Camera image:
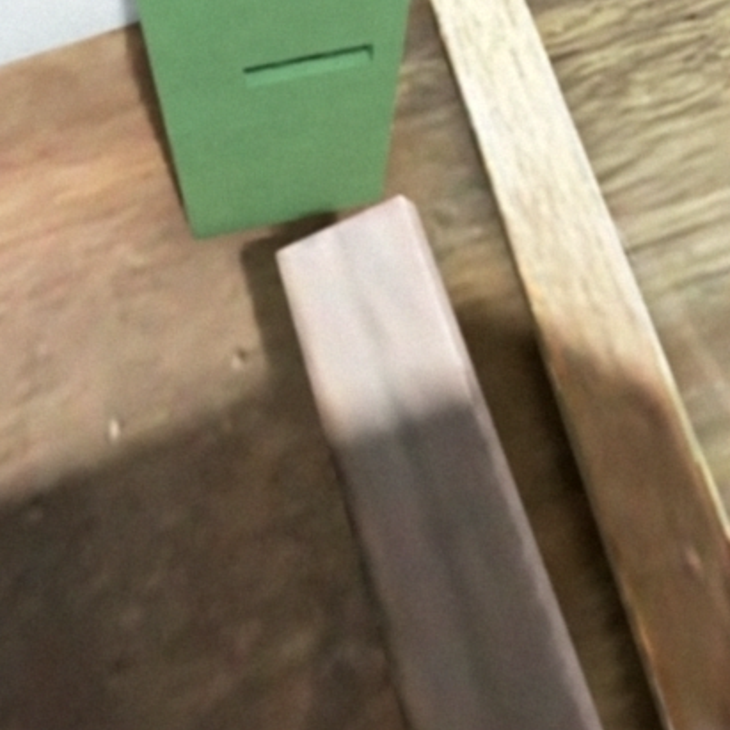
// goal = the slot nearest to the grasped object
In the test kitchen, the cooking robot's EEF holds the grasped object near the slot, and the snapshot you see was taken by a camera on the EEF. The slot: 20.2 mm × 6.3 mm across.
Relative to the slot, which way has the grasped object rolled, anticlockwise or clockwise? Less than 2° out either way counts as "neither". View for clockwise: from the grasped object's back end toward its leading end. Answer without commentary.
anticlockwise
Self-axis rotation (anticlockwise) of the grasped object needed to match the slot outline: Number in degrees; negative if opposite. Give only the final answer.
-25.0
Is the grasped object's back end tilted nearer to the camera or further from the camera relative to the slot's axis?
further
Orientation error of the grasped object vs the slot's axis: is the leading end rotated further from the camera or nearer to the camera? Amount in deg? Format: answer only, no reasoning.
nearer, 1.6°
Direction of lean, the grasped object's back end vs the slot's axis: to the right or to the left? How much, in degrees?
right, 4.1°
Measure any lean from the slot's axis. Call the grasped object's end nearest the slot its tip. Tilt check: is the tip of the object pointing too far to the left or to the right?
left
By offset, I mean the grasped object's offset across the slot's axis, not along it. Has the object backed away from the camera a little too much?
No
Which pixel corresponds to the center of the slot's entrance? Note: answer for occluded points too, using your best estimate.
(309, 65)
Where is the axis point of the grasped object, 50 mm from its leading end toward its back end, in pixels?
(484, 673)
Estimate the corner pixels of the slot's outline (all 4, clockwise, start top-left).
(242, 68), (374, 42), (372, 62), (244, 87)
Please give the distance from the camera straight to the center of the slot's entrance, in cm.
16.6 cm
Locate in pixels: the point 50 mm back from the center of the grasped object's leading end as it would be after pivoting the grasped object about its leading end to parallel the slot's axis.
(453, 684)
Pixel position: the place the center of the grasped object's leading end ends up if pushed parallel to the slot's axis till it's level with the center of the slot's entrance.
(303, 57)
